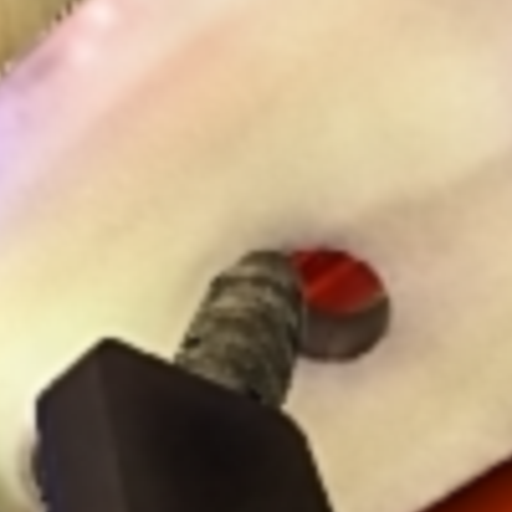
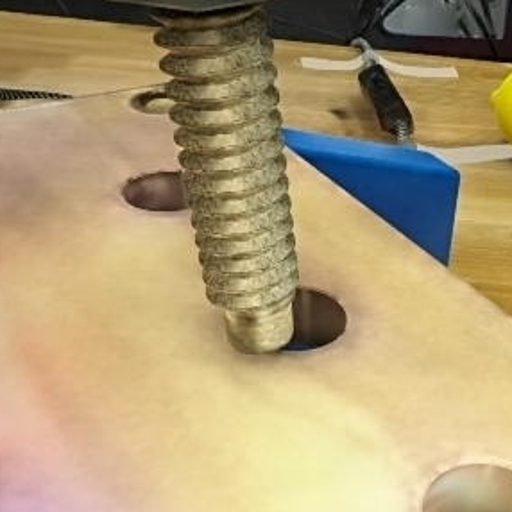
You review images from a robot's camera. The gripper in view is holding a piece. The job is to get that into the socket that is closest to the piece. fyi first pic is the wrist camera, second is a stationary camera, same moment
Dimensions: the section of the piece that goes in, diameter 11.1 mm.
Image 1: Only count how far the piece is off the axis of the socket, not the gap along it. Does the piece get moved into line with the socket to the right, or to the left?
right
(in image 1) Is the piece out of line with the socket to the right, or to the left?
left
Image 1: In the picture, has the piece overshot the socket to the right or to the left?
It has overshot to the left.
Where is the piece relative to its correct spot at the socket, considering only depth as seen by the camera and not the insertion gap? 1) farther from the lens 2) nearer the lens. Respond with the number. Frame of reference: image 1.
2
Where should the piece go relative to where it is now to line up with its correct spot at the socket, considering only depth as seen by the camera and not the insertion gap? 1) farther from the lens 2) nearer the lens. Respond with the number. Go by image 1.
1
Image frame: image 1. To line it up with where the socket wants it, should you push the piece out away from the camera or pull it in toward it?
Push out
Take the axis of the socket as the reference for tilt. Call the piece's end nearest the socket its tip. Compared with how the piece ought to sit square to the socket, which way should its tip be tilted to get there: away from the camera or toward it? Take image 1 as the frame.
Toward it
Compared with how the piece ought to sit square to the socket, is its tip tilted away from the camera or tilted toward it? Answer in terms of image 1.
Away from the camera
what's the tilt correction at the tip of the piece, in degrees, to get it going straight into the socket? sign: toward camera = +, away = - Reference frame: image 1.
+5°
